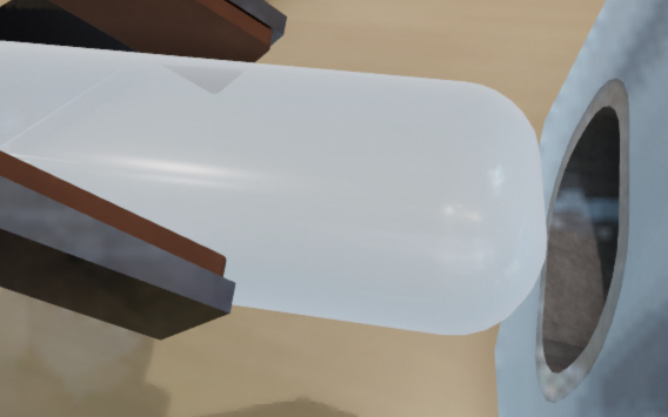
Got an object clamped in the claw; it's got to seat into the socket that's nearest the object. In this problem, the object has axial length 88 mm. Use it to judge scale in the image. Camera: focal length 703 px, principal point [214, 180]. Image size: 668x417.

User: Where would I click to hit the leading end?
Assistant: [535, 215]

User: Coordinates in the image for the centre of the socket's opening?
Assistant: [577, 236]

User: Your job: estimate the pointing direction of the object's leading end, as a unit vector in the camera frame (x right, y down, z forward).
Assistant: [0.98, 0.11, -0.16]

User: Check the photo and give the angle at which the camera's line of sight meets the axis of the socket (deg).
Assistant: 76

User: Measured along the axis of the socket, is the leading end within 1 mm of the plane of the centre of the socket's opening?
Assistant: no

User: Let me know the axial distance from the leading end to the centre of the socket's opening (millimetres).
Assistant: 6.2

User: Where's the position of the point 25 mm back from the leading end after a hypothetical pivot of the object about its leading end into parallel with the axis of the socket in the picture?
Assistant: [347, 175]

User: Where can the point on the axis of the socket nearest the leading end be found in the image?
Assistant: [528, 226]

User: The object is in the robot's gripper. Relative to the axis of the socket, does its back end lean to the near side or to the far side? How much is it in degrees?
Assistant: 4° to the near side

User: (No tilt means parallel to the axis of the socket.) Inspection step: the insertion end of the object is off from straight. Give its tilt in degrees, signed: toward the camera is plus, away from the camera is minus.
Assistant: -4°

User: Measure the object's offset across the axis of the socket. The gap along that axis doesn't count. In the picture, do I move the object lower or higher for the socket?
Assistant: Move it lower in the picture.

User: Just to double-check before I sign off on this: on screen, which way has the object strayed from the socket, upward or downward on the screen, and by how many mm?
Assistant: Upward, 1.6 mm

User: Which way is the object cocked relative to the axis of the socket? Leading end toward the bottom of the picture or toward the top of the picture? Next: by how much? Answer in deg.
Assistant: 6° up

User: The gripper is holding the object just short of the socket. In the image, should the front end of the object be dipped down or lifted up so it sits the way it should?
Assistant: down

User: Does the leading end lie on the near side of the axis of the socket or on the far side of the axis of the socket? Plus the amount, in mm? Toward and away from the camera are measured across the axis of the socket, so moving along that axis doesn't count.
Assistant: 2.7 mm to the near side

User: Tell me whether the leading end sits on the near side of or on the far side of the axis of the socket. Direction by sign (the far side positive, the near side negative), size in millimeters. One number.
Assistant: -2.7
